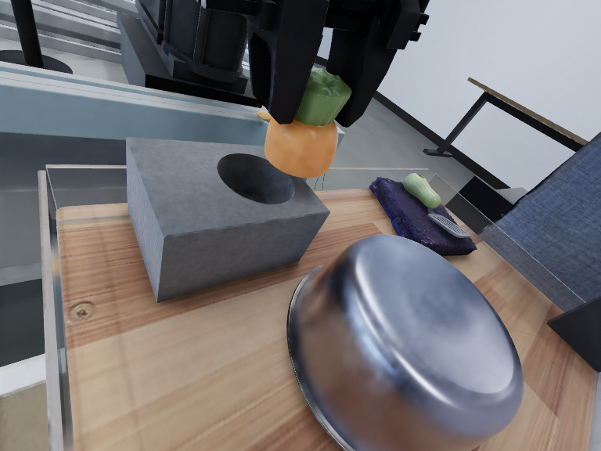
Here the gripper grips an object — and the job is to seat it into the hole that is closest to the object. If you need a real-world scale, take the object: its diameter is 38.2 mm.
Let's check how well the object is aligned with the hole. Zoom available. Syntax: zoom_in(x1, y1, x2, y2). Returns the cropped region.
zoom_in(150, 10, 380, 240)
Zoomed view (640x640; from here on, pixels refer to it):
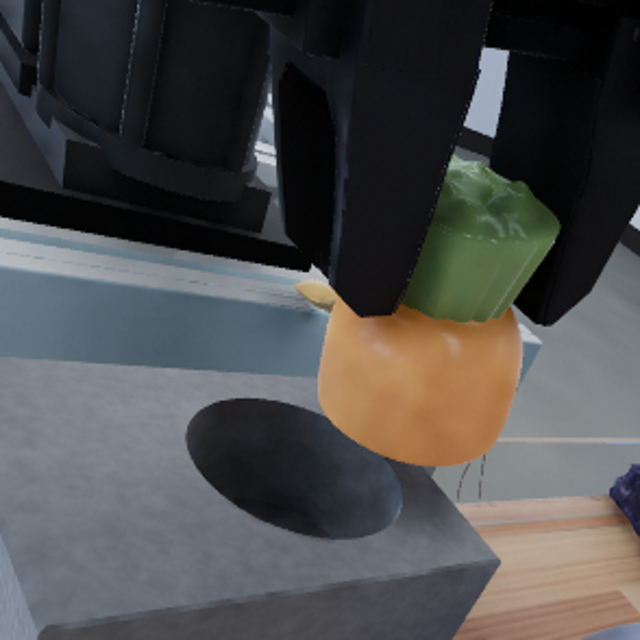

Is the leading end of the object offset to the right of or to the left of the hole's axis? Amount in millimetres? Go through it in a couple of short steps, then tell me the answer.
Leading end at (409, 411), hole at (299, 463)
Gap along the axis ≈ 13.5 mm
Pushed straight in, it lands at (385, 464)
Its miss has a component of 79.8 px to the right
Scale that way ≈ 4.95 px/mm
Offset = 79.8 / 4.95 = 16.1 mm
Answer: right, 16.1 mm

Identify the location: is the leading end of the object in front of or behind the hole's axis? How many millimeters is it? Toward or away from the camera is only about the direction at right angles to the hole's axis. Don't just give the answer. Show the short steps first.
Leading end at (409, 411), hole at (299, 463)
Gap along the axis ≈ 13.5 mm
Pushed straight in, it lands at (385, 464)
Its miss has a component of 32.9 px away from the viewer
Scale that way ≈ 2.53 px/mm
Offset = 32.9 / 2.53 = 13.0 mm
Answer: behind, 13.0 mm

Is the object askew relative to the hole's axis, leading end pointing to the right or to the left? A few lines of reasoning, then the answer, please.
Leading end at (409, 411)
30 mm back along its center line: (447, 264)
If it were straight, that would be at (474, 267)
The difference has a component of 27.0 px to the left
At about 5.77 px/mm, that's 27.0 / 5.77 = 4.7 mm
Its rear end leans asin(4.7 / 30) = 9° that way, so its leading end points to the right
Answer: right

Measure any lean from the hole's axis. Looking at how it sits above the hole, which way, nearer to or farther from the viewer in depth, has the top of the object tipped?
Toward the viewer

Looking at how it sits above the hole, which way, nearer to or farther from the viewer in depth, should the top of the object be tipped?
Away from the viewer
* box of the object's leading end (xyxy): [317, 360, 497, 470]
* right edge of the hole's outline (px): (401, 507)
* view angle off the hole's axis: 58°
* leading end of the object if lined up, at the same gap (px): (320, 404)
